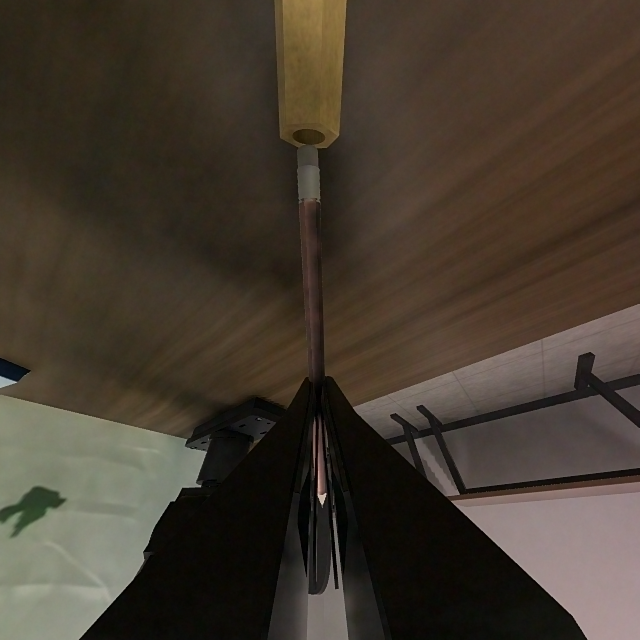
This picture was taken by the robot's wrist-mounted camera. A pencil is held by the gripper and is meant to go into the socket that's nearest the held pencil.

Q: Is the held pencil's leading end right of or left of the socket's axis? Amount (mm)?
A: 0 mm
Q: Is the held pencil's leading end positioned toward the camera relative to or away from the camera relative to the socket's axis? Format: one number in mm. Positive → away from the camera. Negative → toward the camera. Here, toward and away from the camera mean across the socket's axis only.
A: -3
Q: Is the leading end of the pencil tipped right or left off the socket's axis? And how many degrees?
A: 3 deg left
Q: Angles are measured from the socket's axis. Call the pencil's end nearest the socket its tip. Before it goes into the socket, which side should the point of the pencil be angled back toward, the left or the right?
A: It should be angled back toward the right.
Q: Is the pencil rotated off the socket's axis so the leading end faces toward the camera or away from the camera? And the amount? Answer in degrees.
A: 5 deg away
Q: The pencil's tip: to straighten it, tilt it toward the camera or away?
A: Toward, by 5°.
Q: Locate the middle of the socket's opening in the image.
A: (308, 137)
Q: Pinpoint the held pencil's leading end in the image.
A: (307, 148)
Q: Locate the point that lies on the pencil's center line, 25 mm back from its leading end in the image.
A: (310, 231)
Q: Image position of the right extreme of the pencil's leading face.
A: (317, 148)
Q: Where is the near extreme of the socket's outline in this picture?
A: (309, 128)
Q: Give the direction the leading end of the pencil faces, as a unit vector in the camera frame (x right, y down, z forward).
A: [-0.03, -0.95, -0.31]
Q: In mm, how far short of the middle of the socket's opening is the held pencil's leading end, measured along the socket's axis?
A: 4 mm
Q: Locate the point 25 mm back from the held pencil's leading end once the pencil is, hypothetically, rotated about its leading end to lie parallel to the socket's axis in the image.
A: (307, 232)
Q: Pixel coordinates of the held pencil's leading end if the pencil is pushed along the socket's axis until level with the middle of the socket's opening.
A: (307, 132)
